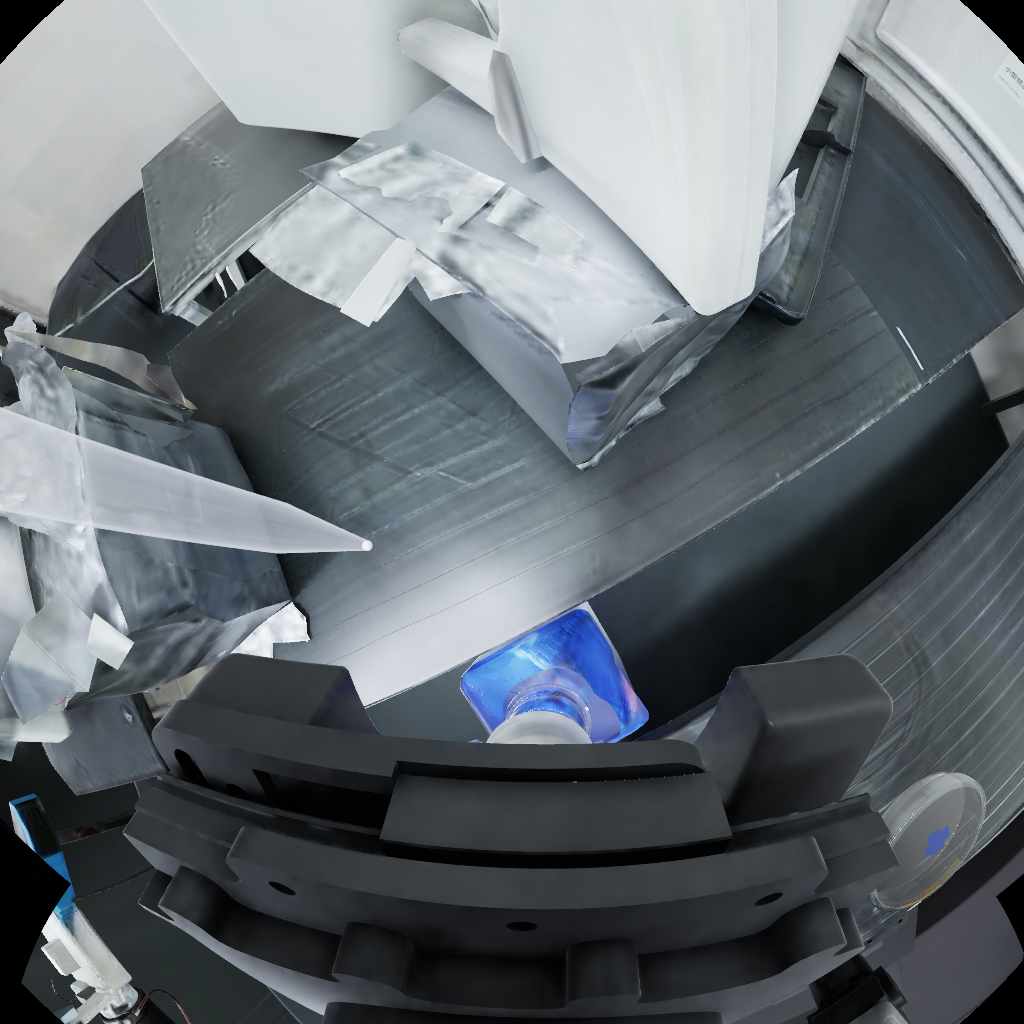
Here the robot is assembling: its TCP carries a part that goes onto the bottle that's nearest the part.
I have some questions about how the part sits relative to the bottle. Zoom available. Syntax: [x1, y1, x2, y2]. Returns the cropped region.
[440, 650, 620, 830]
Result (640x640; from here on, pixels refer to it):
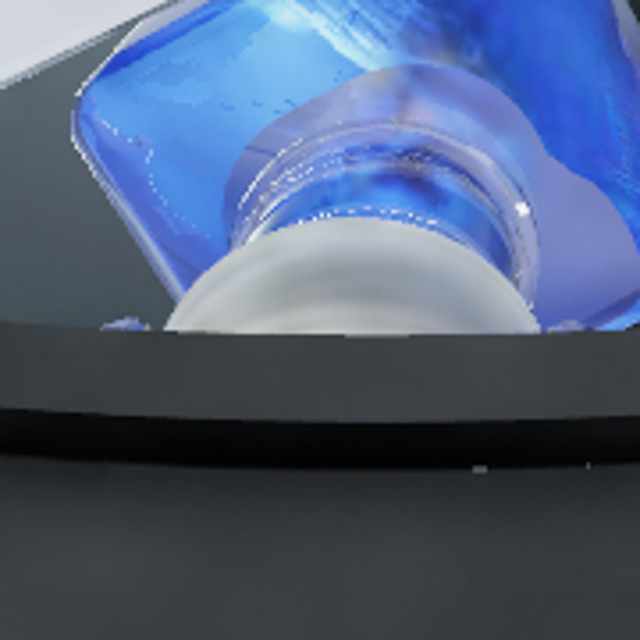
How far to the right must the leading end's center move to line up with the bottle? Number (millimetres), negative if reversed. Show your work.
Leading end at [351, 396], bottle at [362, 340]
Gap along the axis ≈ 14.3 mm
Pushed straight on, it lands at [360, 341]
Its miss has a component of 1.4 px to the left
Scale that way ≈ 9.12 px/mm
Offset = 1.4 / 9.12 = 0.2 mm
So: 0.2
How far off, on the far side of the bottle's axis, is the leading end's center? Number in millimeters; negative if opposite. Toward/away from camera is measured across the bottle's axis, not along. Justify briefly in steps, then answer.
Leading end at [351, 396], bottle at [362, 340]
Gap along the axis ≈ 14.3 mm
Pushed straight on, it lands at [360, 341]
Its miss has a component of 1.6 px further from the camera
Scale that way ≈ 8.03 px/mm
Offset = 1.6 / 8.03 = 0.2 mm
So: 0.2
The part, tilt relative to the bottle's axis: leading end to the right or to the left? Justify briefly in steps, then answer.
Leading end at [351, 396]
10 mm back along its center line: [350, 438]
If it were straight, that would be at [343, 439]
The difference has a component of 6.9 px to the right
At about 10.42 px/mm, that's 6.9 / 10.42 = 0.7 mm
Its back end leans asin(0.7 / 10) = 4° that way, so its leading end points to the left
So: left
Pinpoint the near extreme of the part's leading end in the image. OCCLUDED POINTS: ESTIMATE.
[380, 217]
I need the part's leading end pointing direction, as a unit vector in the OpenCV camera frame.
[0.06, 0.09, 0.99]
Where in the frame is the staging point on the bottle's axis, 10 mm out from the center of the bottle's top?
[355, 377]
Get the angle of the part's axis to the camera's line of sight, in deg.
26°
